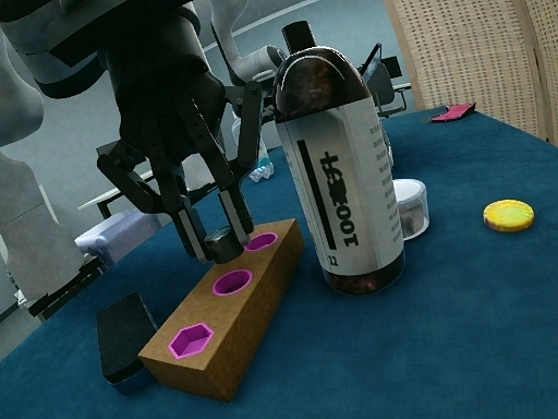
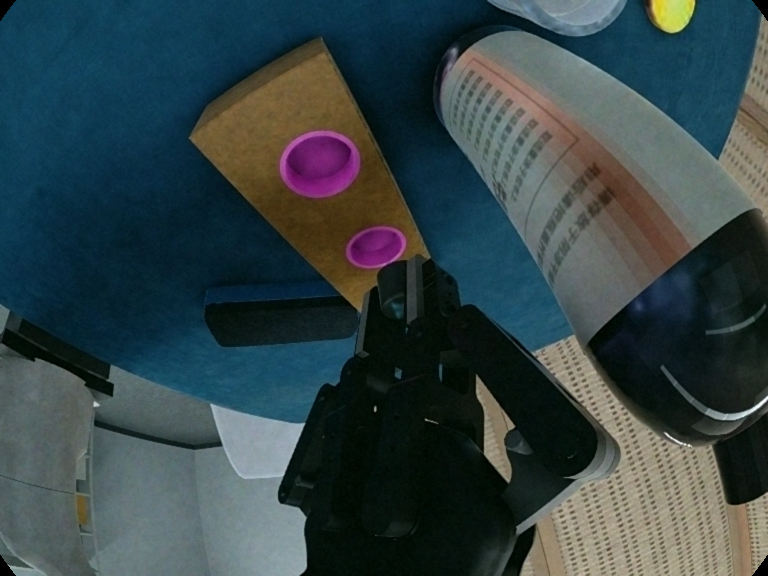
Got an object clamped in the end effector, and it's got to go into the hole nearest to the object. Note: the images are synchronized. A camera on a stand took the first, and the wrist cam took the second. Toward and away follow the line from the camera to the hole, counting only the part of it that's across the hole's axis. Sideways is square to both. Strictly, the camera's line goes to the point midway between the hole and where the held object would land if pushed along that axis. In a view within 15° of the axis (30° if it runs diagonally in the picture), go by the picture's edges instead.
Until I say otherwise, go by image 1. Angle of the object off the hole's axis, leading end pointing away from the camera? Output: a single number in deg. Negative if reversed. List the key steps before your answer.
If it were straight, the object would be seen about 67° from end-on
It's seen about 71° from end-on
Its back end leans 71 - 67 = 4° further from the camera, so its leading end points nearer to the camera
Final answer: -4
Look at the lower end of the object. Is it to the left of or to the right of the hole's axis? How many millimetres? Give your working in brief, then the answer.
Leading end at (229, 255), hole at (231, 281)
Gap along the axis ≈ 21.7 mm
Pushed straight in, it lands at (241, 280)
Its miss has a component of 9.0 px to the right
Scale that way ≈ 1.37 px/mm
Offset = 9.0 / 1.37 = 6.6 mm
Final answer: 6.6 mm right
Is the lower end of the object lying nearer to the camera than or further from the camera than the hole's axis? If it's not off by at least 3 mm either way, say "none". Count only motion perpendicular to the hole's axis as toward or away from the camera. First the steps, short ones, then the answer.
Image 1: leading end at (229, 255), hole at (231, 281)
Image 2: leading end at (399, 275), hole at (376, 248)
Let g be the gap along the axis, d the offset away from image 1's camera, and s the offset to the right in image 1
s ≈ 6.5 mm
In image 1 it looks 17.0 mm out along the axis: 0.88 g + 0.47 d - 0.01 s = 17.0
In image 2 it looks 14.9 mm out along the axis: 0.76 g - 0.4 d - 0.51 s = 14.9
Solving: g = 21.7 mm, d = -4.3 mm
Final answer: nearer
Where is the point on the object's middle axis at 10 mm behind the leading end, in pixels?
(223, 243)
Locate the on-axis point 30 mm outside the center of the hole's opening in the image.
(215, 247)
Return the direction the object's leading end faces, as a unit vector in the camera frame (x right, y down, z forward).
[0.38, 0.89, 0.26]
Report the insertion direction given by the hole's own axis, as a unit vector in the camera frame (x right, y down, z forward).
[0.32, 0.89, 0.32]
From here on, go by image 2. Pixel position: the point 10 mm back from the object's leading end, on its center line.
(403, 292)
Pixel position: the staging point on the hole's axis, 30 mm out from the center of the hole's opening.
(389, 296)
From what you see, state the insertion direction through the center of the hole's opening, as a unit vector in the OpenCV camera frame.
[-0.21, -0.81, 0.55]
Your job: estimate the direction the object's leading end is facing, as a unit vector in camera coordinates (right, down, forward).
[-0.13, -0.82, 0.56]
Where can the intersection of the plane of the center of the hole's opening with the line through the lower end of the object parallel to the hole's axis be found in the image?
(389, 241)
